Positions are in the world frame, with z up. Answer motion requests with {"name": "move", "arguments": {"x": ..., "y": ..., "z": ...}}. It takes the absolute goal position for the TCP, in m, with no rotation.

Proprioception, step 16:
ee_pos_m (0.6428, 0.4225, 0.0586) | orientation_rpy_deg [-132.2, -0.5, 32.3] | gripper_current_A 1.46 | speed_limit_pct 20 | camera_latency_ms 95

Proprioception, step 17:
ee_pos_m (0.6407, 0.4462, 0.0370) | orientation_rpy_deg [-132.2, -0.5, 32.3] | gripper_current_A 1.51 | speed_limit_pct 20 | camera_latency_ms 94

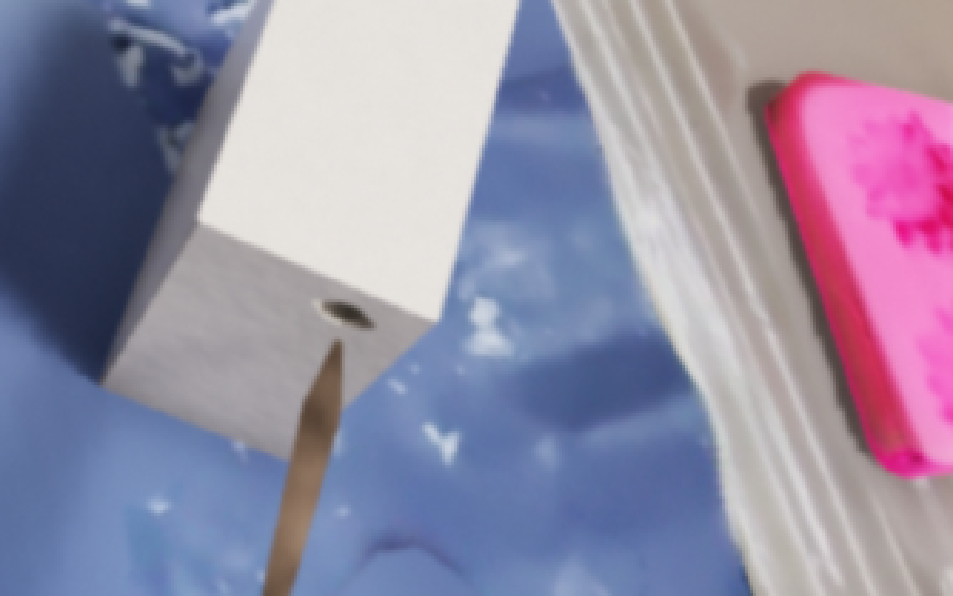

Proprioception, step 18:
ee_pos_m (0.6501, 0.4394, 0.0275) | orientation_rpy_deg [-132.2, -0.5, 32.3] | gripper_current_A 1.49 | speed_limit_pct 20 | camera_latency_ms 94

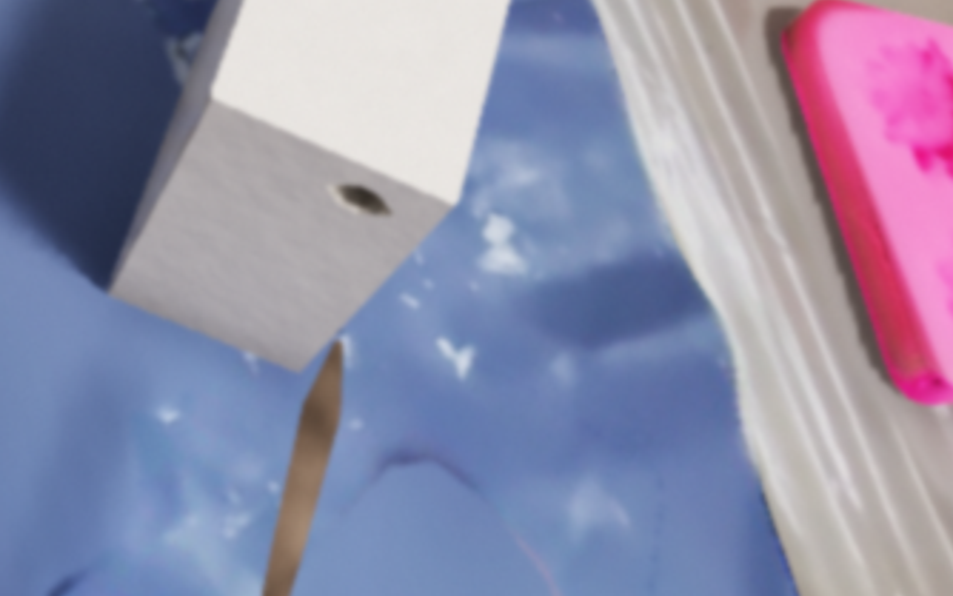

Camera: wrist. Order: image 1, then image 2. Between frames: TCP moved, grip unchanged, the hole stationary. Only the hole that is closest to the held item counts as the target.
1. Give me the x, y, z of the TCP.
(0.6501, 0.4394, 0.0275)
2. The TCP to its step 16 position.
{"name": "move", "arguments": {"x": 0.6428, "y": 0.4225, "z": 0.0586}}
